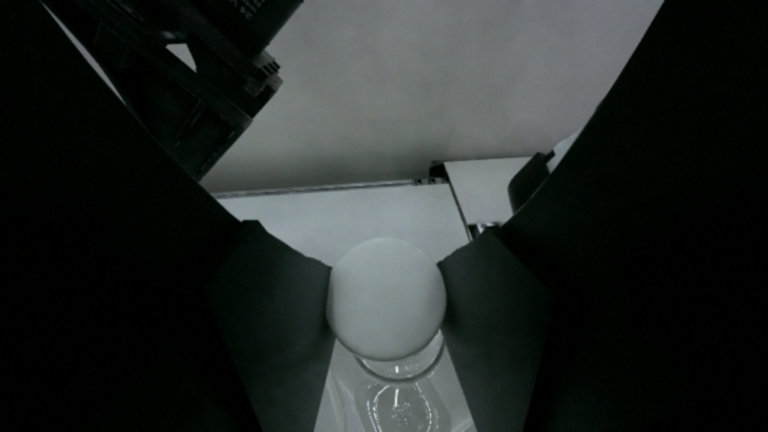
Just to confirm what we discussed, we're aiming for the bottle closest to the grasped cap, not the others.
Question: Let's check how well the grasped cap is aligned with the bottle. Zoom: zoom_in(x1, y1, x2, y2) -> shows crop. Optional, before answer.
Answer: zoom_in(270, 220, 480, 430)
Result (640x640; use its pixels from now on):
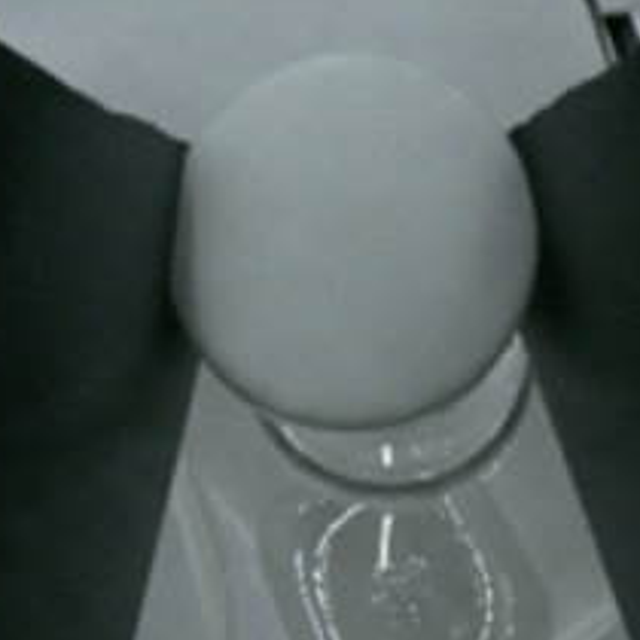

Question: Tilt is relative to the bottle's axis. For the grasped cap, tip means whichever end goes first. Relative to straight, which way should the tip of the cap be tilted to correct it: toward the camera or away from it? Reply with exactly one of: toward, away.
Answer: toward

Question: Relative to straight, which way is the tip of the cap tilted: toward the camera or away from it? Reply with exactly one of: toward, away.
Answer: away
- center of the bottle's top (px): (384, 285)
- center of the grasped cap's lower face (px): (352, 246)
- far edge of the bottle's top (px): (373, 164)
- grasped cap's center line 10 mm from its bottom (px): (350, 220)
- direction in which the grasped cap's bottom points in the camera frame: [0.02, 0.55, 0.83]
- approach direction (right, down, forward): [0.06, 0.71, 0.70]
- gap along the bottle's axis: 10.7 mm
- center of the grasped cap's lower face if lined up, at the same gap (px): (382, 244)
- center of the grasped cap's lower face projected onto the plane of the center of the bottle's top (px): (356, 286)
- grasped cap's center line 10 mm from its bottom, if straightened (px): (347, 201)
